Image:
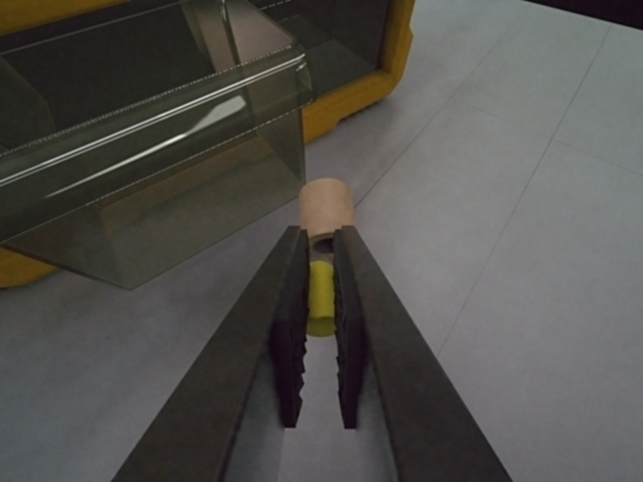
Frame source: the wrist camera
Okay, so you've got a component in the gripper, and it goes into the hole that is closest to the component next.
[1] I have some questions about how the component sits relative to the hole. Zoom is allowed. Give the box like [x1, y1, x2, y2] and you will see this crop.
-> [250, 210, 400, 360]
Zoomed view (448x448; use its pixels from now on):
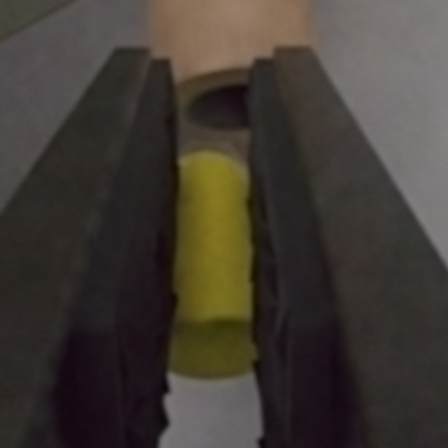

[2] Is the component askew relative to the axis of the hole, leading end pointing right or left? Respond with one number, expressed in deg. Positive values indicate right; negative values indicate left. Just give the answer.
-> -1

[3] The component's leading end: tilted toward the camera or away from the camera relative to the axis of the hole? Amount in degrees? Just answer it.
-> away, 19°

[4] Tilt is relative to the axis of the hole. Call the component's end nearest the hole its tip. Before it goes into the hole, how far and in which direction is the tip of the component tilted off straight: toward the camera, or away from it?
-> 19° away from the camera

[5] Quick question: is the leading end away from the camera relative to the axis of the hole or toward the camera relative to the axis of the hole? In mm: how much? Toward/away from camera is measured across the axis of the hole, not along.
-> away, 1 mm

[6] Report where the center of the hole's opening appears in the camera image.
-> [238, 108]

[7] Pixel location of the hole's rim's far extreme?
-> [239, 129]

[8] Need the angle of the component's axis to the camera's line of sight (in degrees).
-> 49°

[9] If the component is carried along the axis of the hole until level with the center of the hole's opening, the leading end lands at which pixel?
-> [199, 115]

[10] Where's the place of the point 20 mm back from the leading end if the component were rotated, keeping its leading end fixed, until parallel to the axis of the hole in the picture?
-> [215, 335]
